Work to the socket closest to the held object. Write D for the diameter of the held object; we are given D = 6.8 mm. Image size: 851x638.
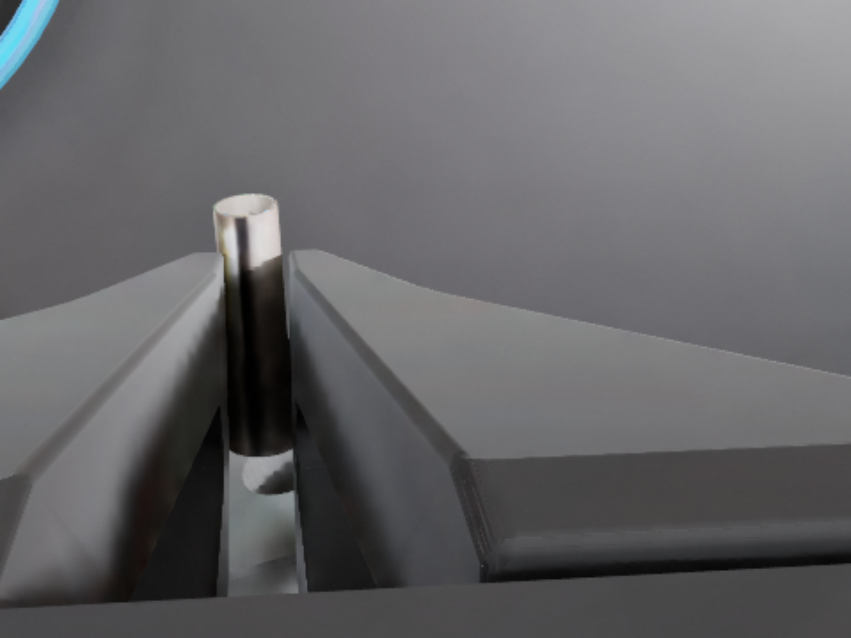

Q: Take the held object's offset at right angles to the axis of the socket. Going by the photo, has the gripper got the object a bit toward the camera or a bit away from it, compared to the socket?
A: A bit toward the camera, 6.3 mm.
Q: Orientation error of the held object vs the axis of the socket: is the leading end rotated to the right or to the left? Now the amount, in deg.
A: 16° left
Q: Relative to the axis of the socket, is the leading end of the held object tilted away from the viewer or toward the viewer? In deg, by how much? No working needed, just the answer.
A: 2° toward
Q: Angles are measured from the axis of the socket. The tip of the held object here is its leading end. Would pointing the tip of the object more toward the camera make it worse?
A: Yes
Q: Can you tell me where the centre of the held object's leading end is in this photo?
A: (264, 435)
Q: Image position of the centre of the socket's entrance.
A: (289, 460)
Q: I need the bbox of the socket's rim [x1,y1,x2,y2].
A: [242, 428, 336, 495]
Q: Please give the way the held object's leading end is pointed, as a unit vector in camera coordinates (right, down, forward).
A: [0.04, 0.95, 0.32]
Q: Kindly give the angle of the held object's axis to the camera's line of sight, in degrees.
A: 60
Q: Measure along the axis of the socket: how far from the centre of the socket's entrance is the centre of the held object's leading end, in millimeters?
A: 7.7 mm
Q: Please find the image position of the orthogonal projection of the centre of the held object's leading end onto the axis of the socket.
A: (261, 393)
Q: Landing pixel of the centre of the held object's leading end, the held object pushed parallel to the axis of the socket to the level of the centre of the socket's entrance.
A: (293, 505)
